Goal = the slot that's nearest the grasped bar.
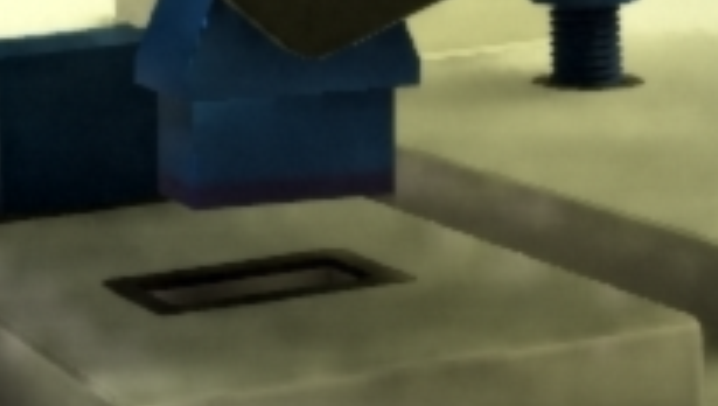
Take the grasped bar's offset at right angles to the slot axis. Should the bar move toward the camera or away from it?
away
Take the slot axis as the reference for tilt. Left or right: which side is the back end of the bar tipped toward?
Right
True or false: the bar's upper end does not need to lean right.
true
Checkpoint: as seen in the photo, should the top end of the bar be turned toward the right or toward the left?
left
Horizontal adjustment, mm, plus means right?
-2.2 mm
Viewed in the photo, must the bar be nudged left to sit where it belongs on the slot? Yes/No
Yes
